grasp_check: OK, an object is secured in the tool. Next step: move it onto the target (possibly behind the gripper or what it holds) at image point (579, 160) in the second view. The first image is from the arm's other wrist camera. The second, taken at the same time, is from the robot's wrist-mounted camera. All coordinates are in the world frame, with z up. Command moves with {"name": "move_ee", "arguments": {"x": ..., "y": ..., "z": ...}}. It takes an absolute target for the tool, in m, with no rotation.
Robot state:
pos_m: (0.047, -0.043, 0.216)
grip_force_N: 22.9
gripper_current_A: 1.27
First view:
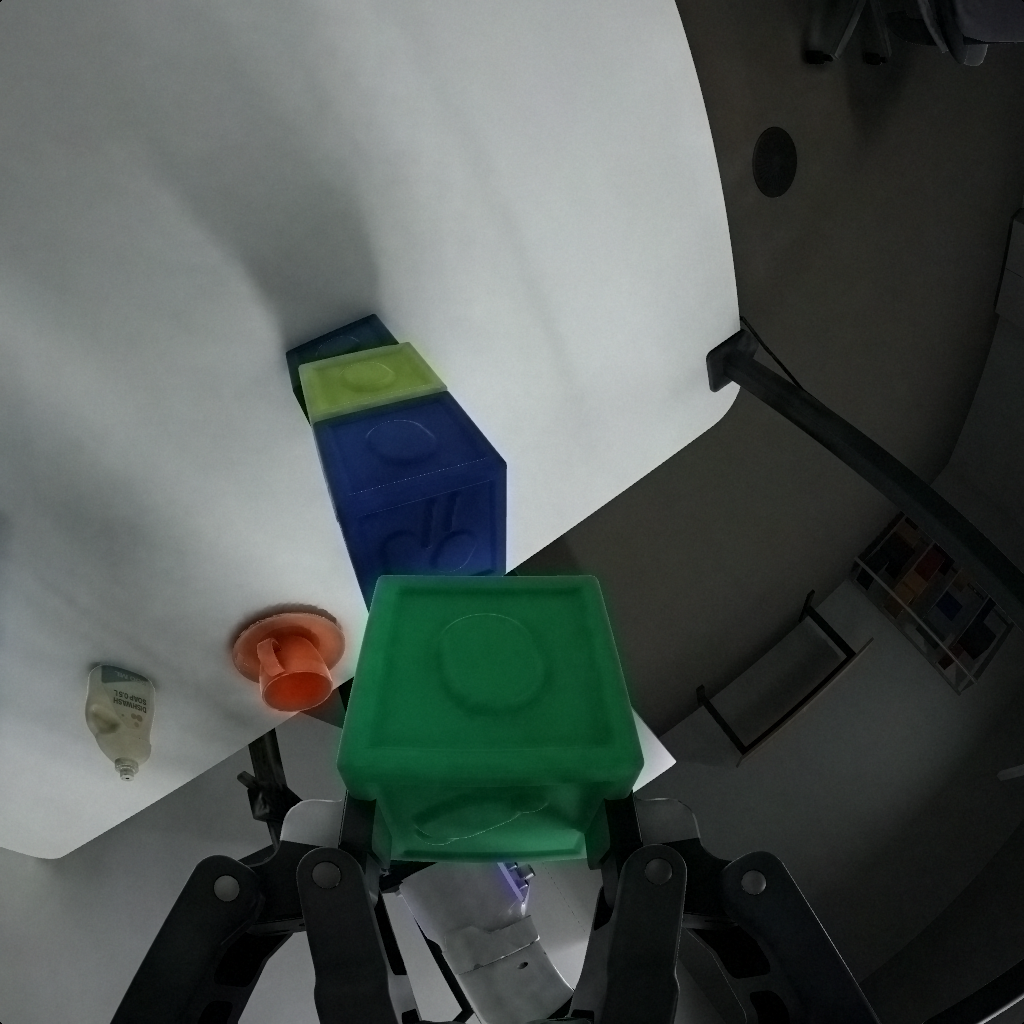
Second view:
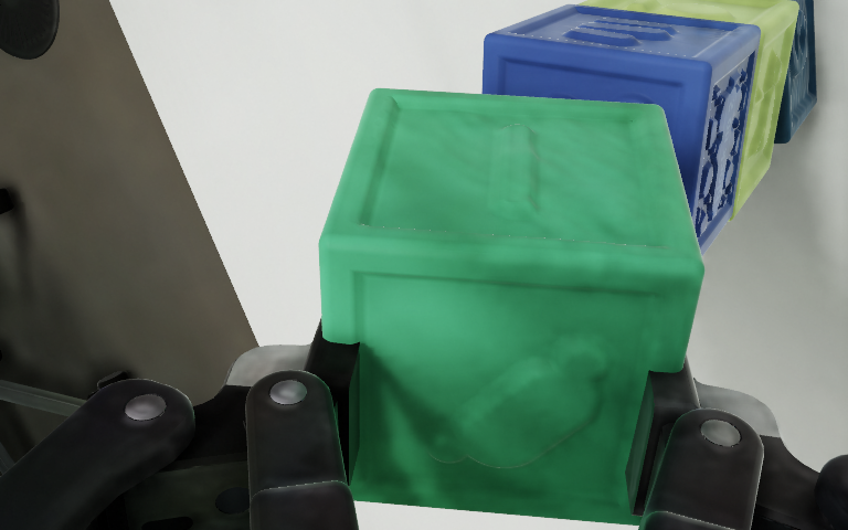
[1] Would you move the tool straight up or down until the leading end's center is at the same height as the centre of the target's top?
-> {"name": "move_ee", "arguments": {"x": 0.047, "y": -0.043, "z": 0.175}}
